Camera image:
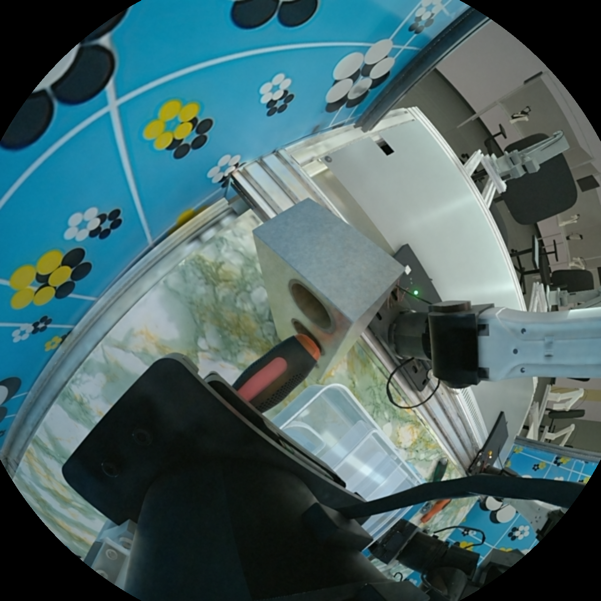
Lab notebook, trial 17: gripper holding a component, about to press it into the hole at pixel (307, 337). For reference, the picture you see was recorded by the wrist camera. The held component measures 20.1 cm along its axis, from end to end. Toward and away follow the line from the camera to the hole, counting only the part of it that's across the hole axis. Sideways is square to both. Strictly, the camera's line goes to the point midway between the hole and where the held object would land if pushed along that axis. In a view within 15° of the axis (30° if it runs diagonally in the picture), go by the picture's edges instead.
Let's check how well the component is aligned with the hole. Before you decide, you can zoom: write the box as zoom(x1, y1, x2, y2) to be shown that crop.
zoom(230, 270, 390, 430)
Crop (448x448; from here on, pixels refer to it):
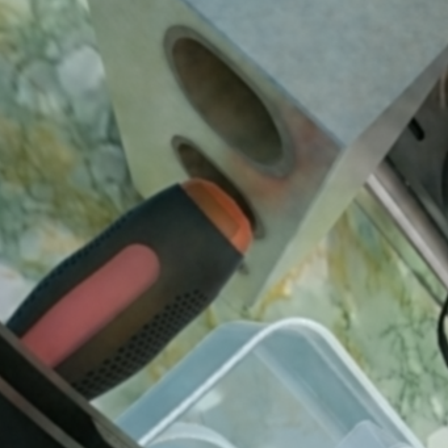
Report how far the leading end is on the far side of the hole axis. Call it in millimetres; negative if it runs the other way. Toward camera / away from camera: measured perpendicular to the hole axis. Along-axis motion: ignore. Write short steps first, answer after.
Leading end at (233, 200), hole at (216, 188)
Gap along the axis ≈ 3.5 mm
Pushed straight in, it lands at (244, 190)
Its miss has a component of 19.5 px towards the camera
Scale that way ≈ 1.05 px/mm
Offset = 19.5 / 1.05 = 18.6 mm
Final answer: -18.6
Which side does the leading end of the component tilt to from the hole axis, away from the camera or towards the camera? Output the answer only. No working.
towards
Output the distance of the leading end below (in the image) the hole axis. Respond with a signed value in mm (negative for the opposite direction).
4.8
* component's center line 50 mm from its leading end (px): (68, 343)
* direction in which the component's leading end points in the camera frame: [0.75, -0.66, 0.11]
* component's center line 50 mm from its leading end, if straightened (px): (61, 349)
